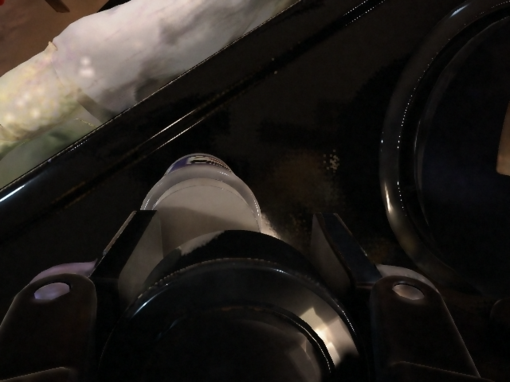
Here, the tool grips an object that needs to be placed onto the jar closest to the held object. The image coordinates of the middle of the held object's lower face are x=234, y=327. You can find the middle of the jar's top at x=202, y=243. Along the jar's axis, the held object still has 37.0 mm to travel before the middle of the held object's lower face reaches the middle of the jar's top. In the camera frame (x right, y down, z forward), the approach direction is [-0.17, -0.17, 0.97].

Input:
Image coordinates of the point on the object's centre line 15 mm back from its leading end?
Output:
x=236, y=371
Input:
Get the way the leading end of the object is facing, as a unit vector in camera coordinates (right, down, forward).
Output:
[-0.08, -0.10, 0.99]
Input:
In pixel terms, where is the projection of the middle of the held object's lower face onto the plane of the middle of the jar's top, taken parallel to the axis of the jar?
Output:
x=222, y=264
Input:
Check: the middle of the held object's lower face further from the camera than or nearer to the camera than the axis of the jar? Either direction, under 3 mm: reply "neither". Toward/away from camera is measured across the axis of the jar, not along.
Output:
Further
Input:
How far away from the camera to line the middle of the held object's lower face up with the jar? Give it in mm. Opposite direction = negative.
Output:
-8
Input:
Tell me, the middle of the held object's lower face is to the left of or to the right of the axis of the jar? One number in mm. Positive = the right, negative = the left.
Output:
5
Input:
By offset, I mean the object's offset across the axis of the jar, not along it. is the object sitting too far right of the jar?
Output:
yes
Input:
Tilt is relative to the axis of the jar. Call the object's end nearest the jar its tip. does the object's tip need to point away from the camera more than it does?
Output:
no
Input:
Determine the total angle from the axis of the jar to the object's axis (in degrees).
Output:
7°
